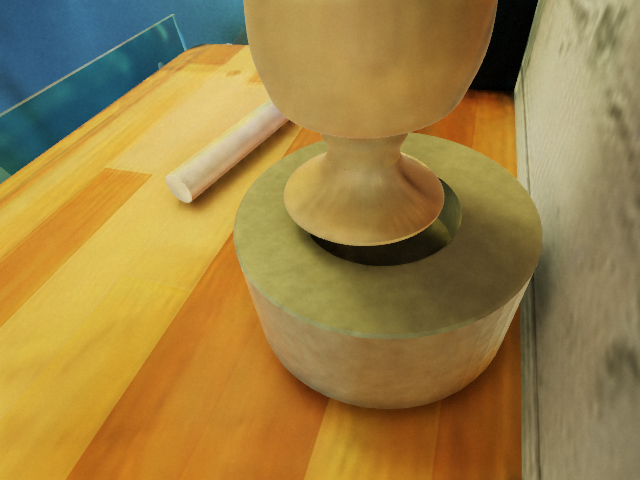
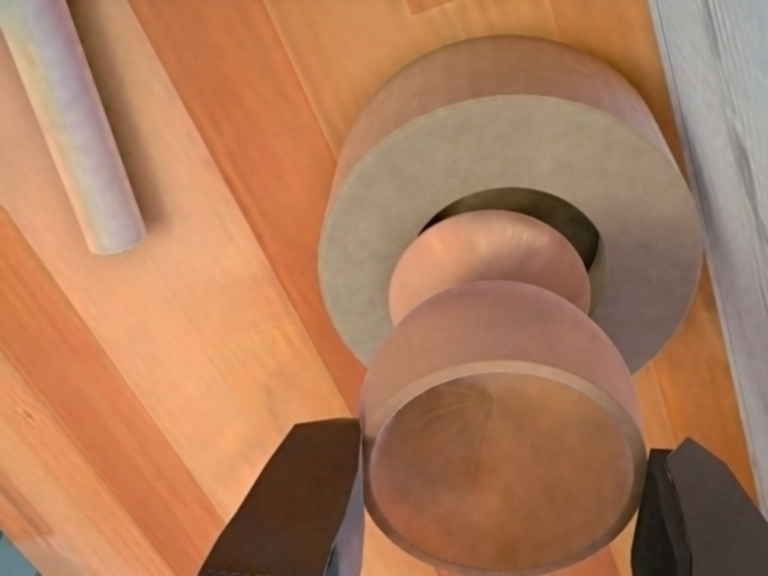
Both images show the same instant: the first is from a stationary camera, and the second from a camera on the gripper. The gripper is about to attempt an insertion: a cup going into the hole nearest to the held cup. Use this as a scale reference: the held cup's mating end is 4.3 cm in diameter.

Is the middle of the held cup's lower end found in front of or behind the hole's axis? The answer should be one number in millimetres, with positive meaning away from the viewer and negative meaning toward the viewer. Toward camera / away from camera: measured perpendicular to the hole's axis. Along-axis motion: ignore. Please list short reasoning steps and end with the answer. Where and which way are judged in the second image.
The second image: leading end at (488, 296), hole at (506, 276)
The first image: leading end at (362, 197), hole at (379, 206)
Let g be the gap along the axis, d the offset away from the second image's camera, and s the offset to the right in the second image
s ≈ -4.3 mm
In the second image it looks 3.8 mm out along the axis: 0.55 g + 0.83 d + 0.02 s = 3.8
In the first image it looks 2.7 mm out along the axis: 0.76 g - 0.59 d - 0.28 s = 2.7
Solving: g = 3.7 mm, d = 2.2 mm
Final answer: 2.2
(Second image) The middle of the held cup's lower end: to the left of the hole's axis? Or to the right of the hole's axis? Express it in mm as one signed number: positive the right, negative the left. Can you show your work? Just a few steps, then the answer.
Leading end at (488, 296), hole at (506, 276)
Gap along the axis ≈ 3.7 mm
Pushed straight in, it lands at (487, 286)
Its miss has a component of 19.9 px to the left
Scale that way ≈ 4.59 px/mm
Offset = 19.9 / 4.59 = 4.3 mm
Final answer: -4.3
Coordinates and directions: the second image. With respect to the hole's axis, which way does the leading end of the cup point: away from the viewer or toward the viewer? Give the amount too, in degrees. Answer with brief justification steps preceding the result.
If it were straight, the cup would be seen about 35° from end-on
It's seen about 31° from end-on
Its tail end leans 35 - 31 = 4° toward the viewer, so its leading end points away from the viewer
Final answer: 4 deg away
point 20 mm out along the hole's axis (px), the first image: (381, 144)
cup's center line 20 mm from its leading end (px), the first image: (363, 129)
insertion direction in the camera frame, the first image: [0.09, 0.70, 0.71]
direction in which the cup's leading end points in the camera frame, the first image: [0.05, 0.74, 0.67]
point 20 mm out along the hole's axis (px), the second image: (511, 331)
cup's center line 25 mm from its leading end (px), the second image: (492, 362)
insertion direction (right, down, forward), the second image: [0.06, -0.56, 0.83]
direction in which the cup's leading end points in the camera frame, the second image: [0.07, -0.50, 0.86]
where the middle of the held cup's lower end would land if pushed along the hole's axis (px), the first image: (362, 207)
